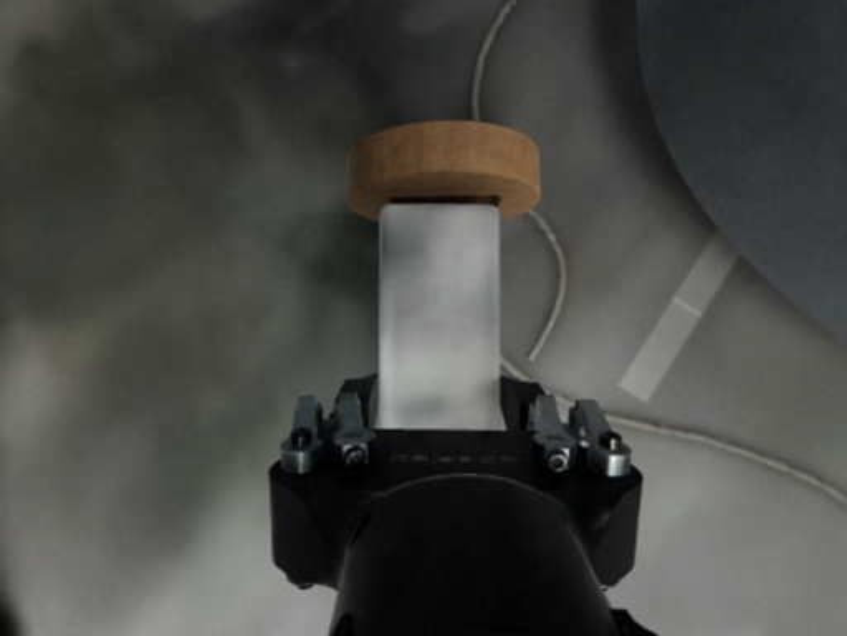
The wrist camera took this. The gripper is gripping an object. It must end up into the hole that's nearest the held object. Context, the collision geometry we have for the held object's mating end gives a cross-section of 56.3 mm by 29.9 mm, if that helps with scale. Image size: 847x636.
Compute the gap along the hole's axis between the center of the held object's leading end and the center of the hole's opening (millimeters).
7
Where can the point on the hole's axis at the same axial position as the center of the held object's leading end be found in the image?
(443, 219)
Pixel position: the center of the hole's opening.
(443, 205)
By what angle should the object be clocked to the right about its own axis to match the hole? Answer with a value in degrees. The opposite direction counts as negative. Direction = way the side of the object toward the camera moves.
-1
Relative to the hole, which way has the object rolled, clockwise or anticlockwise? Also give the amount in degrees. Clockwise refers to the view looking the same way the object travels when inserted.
1 degree clockwise
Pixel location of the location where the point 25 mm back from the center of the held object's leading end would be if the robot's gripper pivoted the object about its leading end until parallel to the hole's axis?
(440, 261)
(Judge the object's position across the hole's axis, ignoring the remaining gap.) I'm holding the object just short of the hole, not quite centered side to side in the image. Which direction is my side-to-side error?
Leftward.
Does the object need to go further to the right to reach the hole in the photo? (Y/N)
Y
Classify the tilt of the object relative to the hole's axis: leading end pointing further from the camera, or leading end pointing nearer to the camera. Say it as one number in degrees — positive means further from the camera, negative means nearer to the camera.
-1
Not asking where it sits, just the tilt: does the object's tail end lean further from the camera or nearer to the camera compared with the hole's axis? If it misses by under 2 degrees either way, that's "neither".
neither
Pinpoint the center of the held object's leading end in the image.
(439, 210)
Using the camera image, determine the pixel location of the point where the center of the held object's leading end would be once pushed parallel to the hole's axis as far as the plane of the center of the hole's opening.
(438, 194)
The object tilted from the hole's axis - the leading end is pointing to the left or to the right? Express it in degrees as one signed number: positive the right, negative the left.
1
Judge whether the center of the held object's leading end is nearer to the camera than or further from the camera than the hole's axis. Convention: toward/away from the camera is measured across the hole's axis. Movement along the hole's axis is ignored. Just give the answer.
Nearer
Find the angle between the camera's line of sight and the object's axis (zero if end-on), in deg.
75
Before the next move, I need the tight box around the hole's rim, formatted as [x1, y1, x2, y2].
[384, 194, 504, 214]
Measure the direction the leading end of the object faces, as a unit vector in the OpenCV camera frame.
[0.01, -1.00, 0.03]
